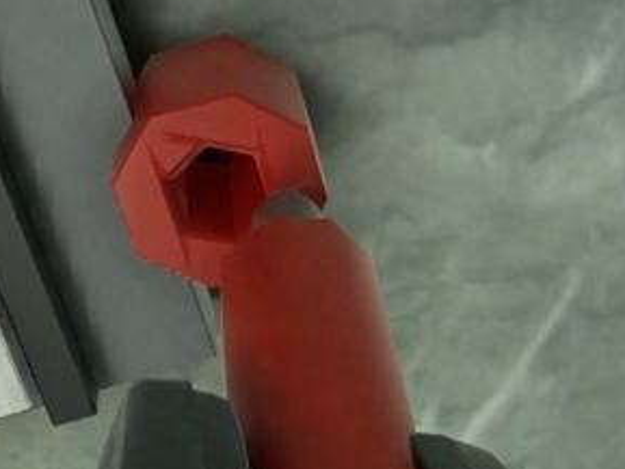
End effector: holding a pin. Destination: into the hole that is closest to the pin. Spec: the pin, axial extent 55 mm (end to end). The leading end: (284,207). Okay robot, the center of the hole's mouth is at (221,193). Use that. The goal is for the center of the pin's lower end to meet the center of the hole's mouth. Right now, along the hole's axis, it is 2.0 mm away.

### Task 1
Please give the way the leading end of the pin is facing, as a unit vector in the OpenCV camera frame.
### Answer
[-0.07, -0.36, 0.93]

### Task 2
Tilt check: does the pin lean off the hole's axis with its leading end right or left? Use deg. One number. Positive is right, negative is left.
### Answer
1

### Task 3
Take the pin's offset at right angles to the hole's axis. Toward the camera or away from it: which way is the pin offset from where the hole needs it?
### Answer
Away

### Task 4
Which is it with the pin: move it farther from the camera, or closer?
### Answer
Move it closer to the camera, 1.1 mm.

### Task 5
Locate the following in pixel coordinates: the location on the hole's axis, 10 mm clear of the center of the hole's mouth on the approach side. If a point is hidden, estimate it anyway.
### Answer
(226,248)

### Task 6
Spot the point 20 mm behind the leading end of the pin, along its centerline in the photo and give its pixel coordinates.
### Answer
(302,332)

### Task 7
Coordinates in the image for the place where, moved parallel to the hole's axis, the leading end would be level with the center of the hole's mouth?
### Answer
(282,196)

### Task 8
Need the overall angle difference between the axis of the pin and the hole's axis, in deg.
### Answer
1

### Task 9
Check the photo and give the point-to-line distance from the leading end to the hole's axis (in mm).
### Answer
5.5
